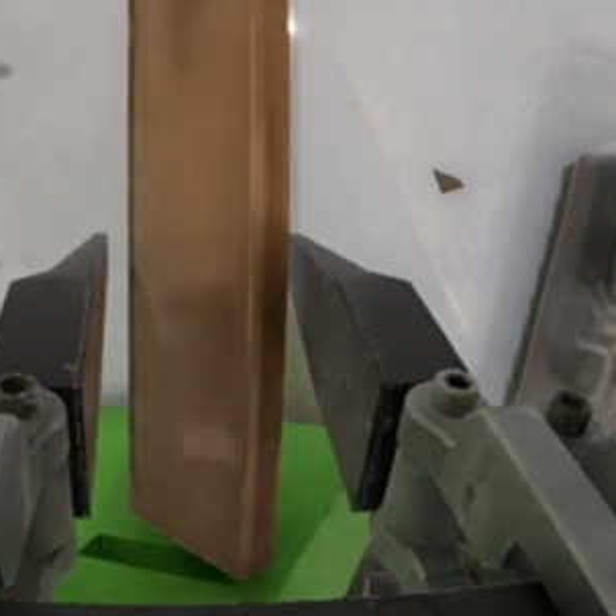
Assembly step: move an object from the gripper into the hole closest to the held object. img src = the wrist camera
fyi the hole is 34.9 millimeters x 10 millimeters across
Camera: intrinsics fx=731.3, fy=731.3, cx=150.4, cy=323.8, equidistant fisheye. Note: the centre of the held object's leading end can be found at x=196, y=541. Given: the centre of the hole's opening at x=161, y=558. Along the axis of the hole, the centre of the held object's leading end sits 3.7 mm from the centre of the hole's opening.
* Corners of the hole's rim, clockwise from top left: x=74, y=553, x=99, y=533, x=252, y=561, x=234, y=586
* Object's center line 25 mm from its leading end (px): x=200, y=421
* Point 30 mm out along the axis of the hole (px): x=152, y=417
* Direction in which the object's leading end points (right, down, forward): [0.00, 0.98, 0.18]
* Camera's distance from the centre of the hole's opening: 14.8 cm
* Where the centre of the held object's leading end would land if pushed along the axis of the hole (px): x=197, y=557

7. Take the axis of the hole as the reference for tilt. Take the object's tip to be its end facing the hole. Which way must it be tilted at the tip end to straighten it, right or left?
right

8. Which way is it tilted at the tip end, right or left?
left

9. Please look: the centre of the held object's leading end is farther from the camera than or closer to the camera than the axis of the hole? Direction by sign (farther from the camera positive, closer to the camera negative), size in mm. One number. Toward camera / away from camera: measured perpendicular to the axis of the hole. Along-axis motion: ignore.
-0.4

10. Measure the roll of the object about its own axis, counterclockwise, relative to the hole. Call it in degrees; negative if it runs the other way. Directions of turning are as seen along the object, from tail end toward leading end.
-26

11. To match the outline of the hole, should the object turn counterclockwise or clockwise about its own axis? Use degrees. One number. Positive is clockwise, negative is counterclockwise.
-26

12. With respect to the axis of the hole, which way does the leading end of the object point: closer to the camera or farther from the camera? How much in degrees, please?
1° closer
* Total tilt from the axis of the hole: 4°
